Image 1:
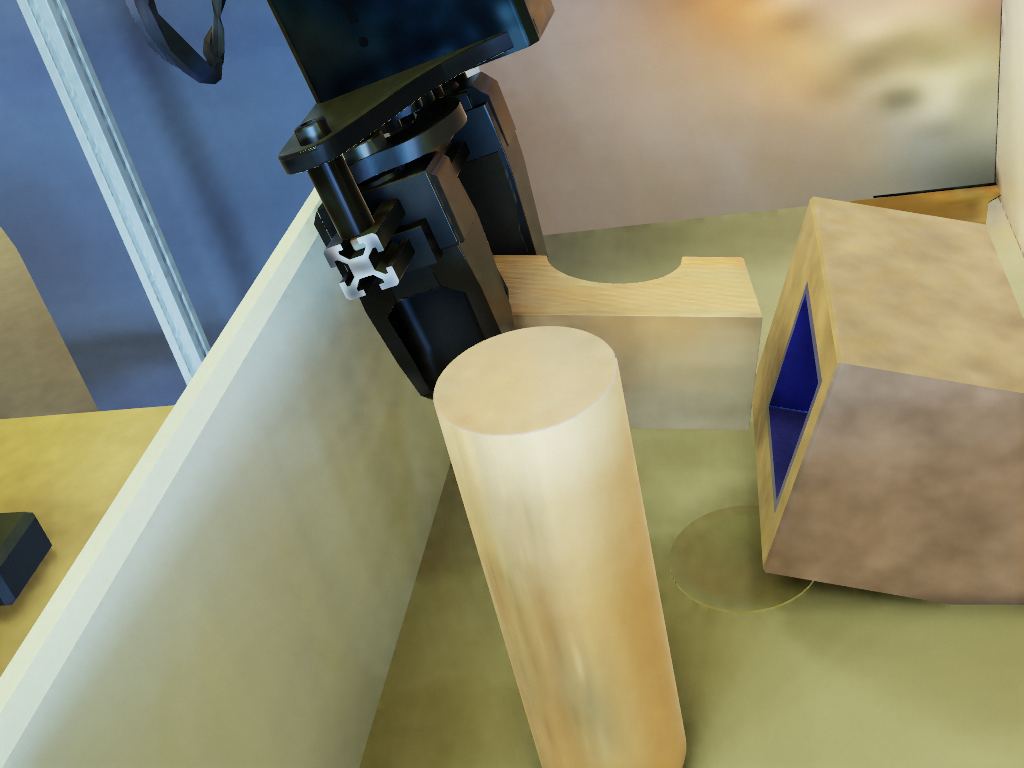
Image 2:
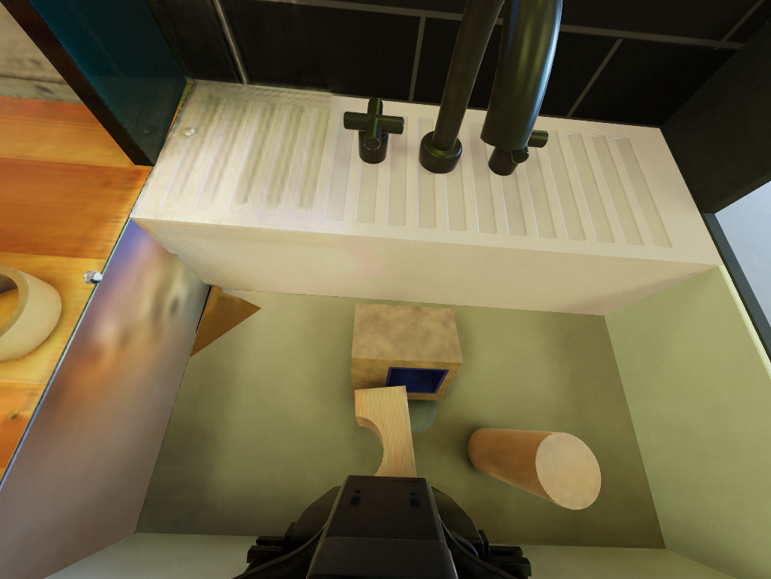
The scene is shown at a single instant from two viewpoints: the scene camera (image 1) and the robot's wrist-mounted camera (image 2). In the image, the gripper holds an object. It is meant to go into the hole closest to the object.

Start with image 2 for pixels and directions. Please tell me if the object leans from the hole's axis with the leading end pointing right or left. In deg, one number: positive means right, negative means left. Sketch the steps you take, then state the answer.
Leading end at (380, 394)
30 mm back along its center line: (384, 449)
If it were straight, that would be at (380, 448)
The difference has a component of 4.3 px right
At about 1.83 px/mm, that's 4.3 / 1.83 = 2.3 mm
Its tail end leans asin(2.3 / 30) = 4° that way, so its leading end points left
=> -4

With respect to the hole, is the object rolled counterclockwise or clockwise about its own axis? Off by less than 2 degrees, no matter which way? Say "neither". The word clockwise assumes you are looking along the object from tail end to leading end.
counterclockwise

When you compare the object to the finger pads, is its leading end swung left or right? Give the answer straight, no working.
left

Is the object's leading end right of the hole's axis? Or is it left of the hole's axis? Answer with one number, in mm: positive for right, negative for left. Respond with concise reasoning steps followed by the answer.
Leading end at (380, 394), hole at (414, 381)
Gap along the axis ≈ 8.1 mm
Pushed straight in, it lands at (380, 381)
Its miss has a component of 33.9 px left
Scale that way ≈ 1.6 px/mm
Offset = 33.9 / 1.6 = 21.2 mm
=> -21.2

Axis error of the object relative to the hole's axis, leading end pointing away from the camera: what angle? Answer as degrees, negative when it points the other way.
-8

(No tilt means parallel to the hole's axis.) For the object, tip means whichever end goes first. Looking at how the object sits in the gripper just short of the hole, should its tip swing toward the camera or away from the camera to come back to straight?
Its tip should swing 8° away from the camera.
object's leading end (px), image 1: (746, 342)
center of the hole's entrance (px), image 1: (791, 395)
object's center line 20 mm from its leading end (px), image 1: (657, 341)
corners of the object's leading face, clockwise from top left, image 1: (743, 256), (763, 317), (749, 430), (731, 363)
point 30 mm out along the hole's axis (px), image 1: (649, 372)
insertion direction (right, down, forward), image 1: [0.99, 0.17, -0.03]
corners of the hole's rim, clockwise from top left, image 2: (392, 368), (445, 370), (433, 392), (386, 390)
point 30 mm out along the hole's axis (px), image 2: (418, 432)
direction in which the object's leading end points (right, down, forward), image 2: [-0.09, -0.82, 0.56]
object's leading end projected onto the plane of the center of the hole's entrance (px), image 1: (781, 348)
